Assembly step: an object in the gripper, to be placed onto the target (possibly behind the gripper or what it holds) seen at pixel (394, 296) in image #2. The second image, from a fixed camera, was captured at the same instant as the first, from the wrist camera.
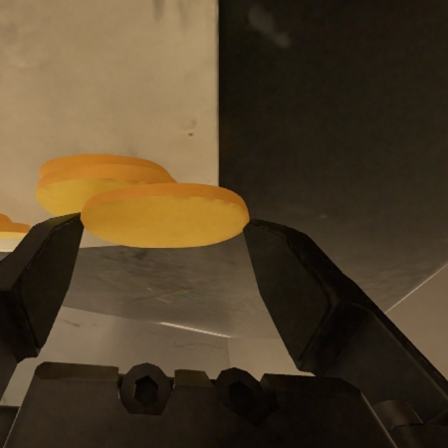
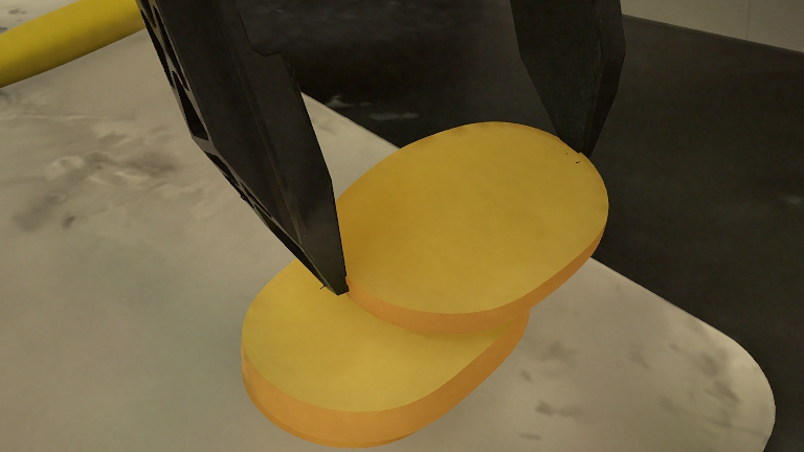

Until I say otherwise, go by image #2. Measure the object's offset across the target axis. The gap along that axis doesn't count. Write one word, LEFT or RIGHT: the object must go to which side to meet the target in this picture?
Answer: LEFT
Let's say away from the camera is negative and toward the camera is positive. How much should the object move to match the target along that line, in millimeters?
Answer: +19 mm
